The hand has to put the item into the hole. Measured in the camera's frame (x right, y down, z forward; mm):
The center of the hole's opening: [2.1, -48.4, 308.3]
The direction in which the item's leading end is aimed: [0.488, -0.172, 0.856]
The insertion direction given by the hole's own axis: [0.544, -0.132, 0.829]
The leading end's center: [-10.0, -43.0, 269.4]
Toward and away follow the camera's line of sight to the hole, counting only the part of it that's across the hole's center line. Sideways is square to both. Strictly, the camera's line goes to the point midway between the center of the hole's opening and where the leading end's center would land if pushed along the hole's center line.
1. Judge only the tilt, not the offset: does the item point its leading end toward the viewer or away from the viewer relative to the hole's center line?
away
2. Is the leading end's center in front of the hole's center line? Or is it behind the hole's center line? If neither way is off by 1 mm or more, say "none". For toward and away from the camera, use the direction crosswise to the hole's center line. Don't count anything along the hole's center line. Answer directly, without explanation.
in front
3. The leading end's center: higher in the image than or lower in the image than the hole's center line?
higher
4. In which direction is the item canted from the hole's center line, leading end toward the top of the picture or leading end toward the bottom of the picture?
up
